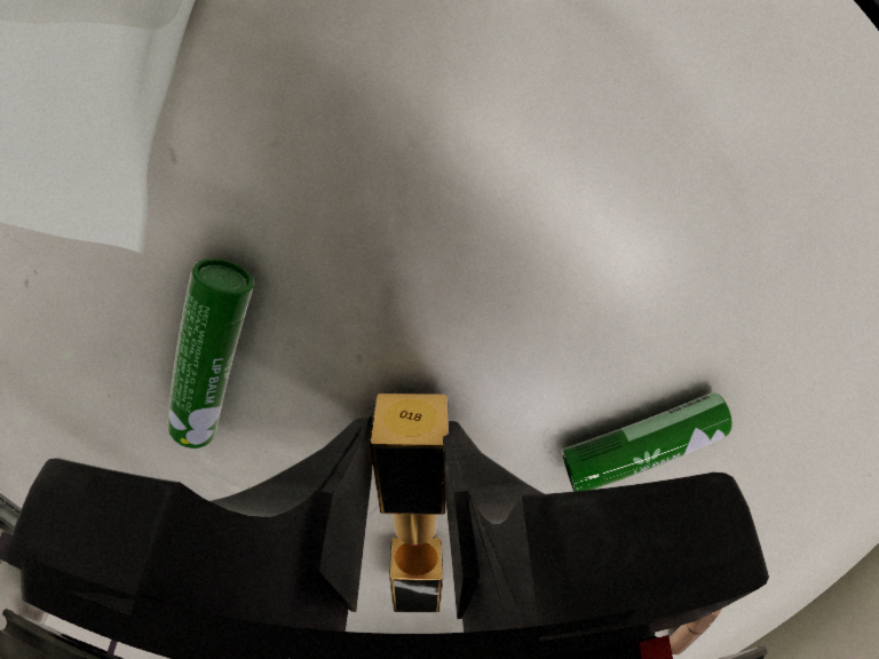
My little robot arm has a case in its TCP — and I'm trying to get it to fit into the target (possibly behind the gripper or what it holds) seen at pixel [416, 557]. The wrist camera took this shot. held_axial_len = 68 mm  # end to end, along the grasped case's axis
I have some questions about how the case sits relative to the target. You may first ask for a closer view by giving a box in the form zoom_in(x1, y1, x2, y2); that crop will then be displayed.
zoom_in(330, 380, 540, 590)
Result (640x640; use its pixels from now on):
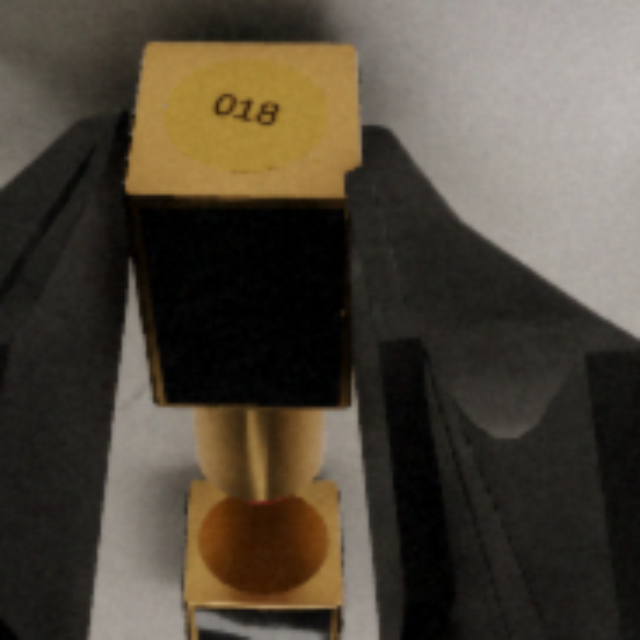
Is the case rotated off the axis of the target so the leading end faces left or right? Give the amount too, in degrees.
Right, 1°
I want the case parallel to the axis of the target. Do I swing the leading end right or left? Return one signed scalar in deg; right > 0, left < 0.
-1
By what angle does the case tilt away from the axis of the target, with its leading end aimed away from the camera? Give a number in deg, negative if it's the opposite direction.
4
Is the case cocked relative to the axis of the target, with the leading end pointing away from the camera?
Yes
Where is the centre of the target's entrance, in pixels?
[263, 540]
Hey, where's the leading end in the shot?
[261, 467]
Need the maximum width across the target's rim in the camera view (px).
131 px
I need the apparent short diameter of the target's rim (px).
106 px
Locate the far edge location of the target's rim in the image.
[263, 488]
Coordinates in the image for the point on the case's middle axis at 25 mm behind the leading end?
[256, 363]
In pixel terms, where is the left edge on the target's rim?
[197, 539]
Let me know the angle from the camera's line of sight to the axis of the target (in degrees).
32°
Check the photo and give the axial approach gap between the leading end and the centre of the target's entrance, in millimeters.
20.4 mm
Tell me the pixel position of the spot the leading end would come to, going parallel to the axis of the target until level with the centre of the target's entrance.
[261, 543]
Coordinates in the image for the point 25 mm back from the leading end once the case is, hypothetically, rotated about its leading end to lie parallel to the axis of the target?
[261, 353]
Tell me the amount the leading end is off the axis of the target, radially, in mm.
0.7 mm
